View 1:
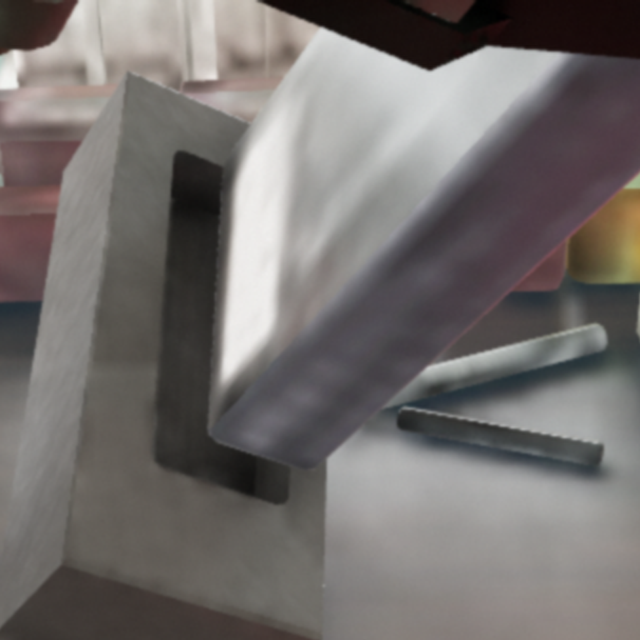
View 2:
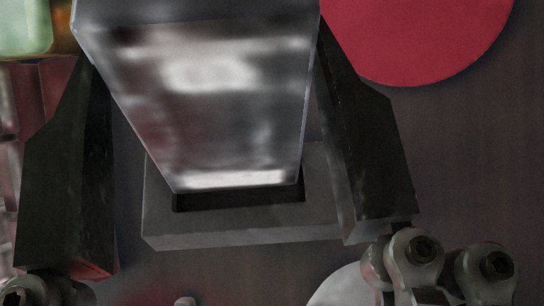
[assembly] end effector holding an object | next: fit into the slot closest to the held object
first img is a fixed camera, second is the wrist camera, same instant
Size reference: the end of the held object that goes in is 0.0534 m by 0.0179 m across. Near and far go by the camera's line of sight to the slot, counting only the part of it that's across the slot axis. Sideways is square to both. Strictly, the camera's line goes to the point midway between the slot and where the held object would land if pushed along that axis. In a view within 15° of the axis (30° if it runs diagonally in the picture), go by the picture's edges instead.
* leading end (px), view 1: (261, 313)
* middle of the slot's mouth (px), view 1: (228, 317)
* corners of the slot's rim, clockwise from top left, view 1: (175, 146), (301, 199), (288, 508), (142, 460)
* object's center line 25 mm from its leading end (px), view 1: (347, 215)
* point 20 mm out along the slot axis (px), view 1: (296, 242)
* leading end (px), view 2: (235, 172)
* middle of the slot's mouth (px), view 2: (239, 183)
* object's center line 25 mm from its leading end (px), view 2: (230, 149)
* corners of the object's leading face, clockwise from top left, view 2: (175, 157), (293, 150), (296, 187), (174, 195)
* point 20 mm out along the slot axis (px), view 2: (235, 165)
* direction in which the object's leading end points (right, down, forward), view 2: [0.00, 0.40, 0.92]
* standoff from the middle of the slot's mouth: 2.1 mm
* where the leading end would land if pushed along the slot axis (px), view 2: (235, 174)
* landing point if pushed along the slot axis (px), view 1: (255, 320)
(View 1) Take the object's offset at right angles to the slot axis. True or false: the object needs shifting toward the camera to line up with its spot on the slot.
True
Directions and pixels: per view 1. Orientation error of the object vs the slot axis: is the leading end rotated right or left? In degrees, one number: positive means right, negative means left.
1
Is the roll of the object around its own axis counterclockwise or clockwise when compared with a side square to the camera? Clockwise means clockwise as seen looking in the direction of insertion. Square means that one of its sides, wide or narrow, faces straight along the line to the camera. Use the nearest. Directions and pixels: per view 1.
counterclockwise
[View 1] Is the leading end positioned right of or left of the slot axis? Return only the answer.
right
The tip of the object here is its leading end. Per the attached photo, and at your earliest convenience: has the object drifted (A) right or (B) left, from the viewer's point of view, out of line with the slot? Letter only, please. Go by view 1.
A
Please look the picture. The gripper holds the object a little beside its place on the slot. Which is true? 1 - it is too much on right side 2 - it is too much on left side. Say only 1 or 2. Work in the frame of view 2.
2
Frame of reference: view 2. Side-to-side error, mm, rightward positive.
-0.7 mm
